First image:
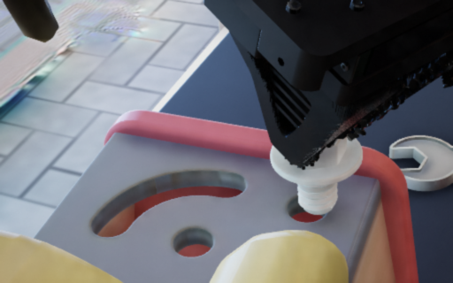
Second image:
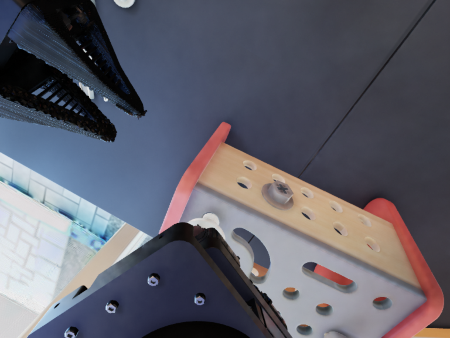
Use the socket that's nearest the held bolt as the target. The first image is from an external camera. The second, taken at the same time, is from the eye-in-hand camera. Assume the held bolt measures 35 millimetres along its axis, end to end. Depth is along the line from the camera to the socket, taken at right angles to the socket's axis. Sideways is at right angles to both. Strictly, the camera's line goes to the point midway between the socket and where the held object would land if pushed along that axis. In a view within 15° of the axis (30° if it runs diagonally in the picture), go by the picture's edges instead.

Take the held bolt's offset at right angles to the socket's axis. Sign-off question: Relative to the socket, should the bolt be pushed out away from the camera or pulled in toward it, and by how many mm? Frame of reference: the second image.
Out away from the camera, 5 mm
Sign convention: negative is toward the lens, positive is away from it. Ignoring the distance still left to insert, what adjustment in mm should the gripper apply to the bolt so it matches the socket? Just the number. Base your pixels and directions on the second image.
5
